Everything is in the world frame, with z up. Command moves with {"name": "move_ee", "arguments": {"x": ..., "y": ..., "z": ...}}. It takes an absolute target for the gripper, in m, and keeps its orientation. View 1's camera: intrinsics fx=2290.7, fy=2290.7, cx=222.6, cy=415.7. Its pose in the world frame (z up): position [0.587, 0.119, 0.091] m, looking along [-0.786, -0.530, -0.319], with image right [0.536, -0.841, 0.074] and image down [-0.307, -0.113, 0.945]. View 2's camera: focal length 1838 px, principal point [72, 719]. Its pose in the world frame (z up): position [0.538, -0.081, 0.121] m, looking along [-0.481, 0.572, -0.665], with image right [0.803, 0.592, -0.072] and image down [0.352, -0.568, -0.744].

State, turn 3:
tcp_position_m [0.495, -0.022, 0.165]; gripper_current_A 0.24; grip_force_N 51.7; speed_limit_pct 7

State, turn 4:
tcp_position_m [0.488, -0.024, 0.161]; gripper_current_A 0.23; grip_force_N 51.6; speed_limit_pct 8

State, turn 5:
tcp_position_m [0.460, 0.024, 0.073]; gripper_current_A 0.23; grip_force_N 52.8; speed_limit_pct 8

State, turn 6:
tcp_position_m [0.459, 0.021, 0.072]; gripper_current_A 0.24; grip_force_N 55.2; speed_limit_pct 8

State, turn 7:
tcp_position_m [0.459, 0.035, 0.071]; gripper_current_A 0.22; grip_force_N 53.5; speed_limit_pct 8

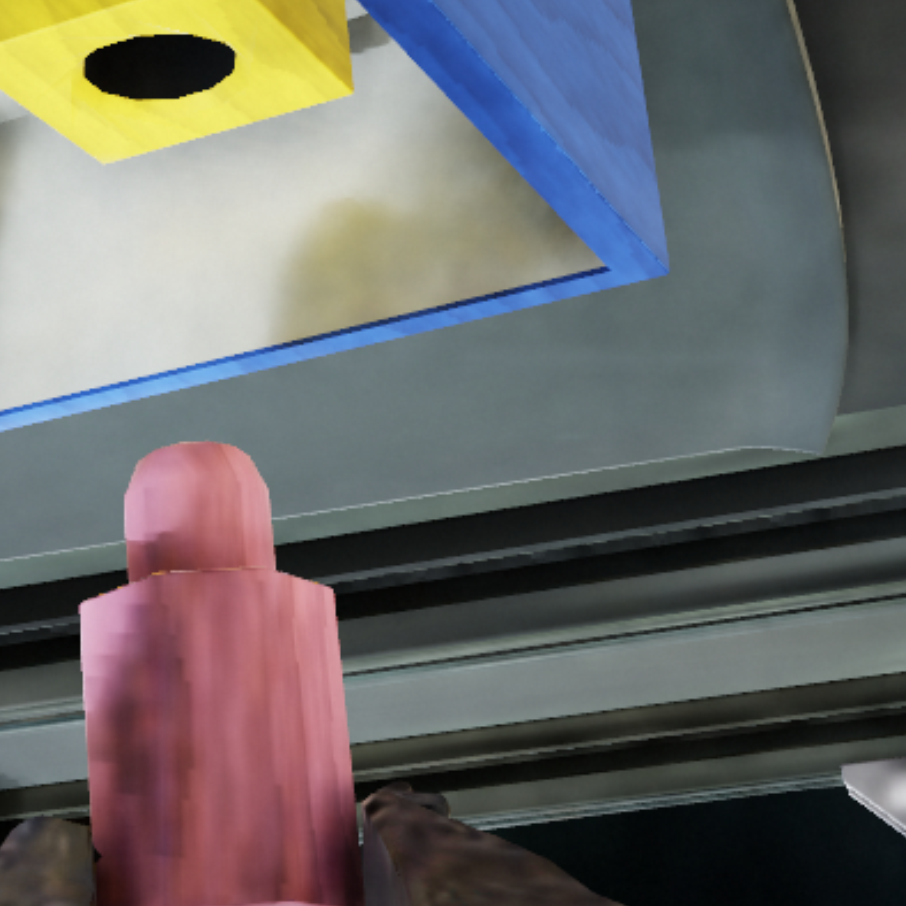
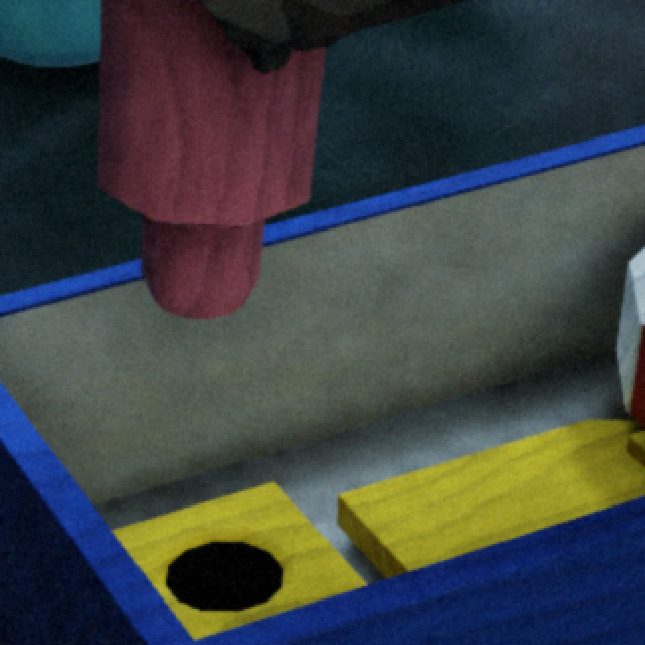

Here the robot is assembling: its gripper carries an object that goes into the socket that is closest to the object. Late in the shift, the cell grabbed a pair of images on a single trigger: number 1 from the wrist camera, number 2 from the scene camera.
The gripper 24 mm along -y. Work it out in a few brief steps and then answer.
Now at [0.459, 0.035, 0.071]
Move by [0.000, -0.024, 0.000]
x: 0.459 + 0.000 = 0.459
y: 0.035 - 0.024 = 0.011
z: 0.071 + 0.000 = 0.071
So: {"name": "move_ee", "arguments": {"x": 0.459, "y": 0.011, "z": 0.071}}
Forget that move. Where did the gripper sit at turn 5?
[0.460, 0.024, 0.073]
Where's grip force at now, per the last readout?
53.5 N
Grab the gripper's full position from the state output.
[0.459, 0.035, 0.071]
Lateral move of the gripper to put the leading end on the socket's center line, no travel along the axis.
{"name": "move_ee", "arguments": {"x": 0.460, "y": 0.036, "z": 0.071}}
